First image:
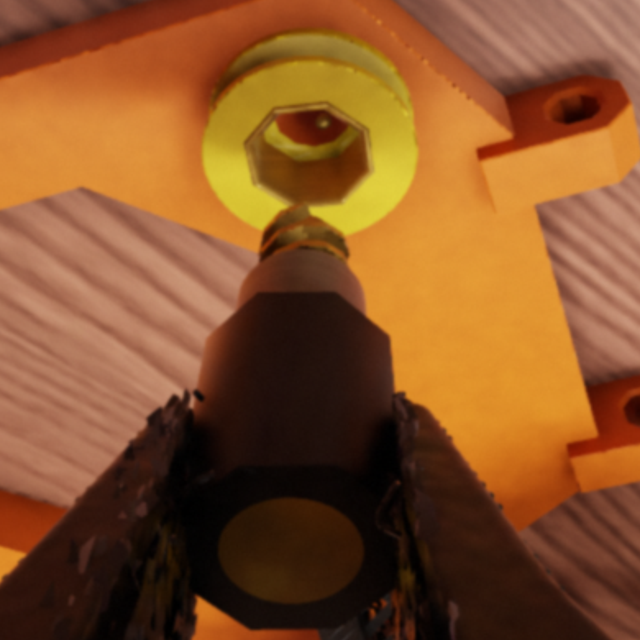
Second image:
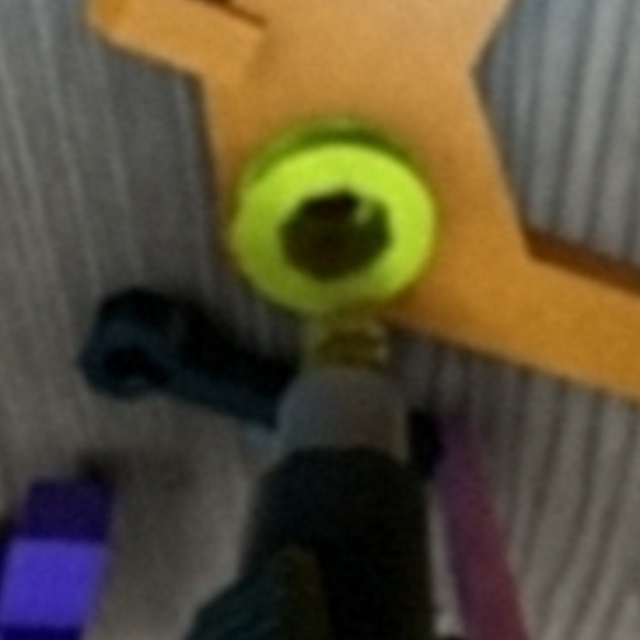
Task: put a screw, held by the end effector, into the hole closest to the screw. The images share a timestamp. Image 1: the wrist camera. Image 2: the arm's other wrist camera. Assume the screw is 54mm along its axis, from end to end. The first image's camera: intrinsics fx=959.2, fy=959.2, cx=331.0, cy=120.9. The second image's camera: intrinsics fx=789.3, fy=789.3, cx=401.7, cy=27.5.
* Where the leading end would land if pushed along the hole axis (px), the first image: [307, 160]
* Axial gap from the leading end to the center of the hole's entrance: 19.2 mm
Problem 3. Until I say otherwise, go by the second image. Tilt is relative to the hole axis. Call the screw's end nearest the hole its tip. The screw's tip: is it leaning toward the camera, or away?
toward
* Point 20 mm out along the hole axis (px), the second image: [344, 319]
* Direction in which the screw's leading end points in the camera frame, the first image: [0.00, -0.41, 0.91]
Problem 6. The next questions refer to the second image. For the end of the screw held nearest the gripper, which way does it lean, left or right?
left
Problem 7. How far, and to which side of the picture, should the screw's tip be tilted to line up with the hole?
6.0° to the left
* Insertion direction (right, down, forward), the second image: [-0.13, -0.37, 0.92]
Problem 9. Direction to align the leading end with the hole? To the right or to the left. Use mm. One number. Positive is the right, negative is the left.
-0.4
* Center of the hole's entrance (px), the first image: [309, 158]
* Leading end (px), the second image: [346, 315]
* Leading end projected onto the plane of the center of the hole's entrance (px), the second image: [338, 236]
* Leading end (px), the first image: [304, 238]
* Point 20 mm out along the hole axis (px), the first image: [306, 240]
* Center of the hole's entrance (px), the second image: [336, 236]
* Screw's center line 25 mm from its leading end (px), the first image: [299, 350]
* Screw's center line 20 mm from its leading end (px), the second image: [341, 439]
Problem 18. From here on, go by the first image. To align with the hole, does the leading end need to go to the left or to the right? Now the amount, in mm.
0.3 mm right
